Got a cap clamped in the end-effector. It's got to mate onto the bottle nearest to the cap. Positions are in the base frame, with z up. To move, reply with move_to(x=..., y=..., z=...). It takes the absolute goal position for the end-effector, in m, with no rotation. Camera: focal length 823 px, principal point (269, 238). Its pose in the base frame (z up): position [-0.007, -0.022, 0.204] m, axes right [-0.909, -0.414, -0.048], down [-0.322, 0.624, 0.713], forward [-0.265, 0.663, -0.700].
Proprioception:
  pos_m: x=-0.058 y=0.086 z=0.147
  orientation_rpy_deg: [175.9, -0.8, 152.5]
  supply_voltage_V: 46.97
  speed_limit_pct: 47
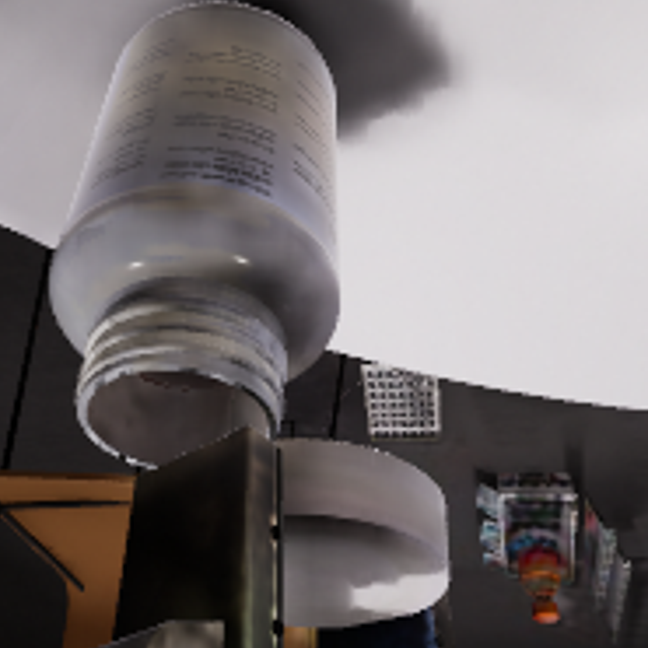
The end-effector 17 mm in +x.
move_to(x=-0.041, y=0.086, z=0.147)
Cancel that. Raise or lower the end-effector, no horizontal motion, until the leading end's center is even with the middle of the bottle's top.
move_to(x=-0.058, y=0.086, z=0.131)
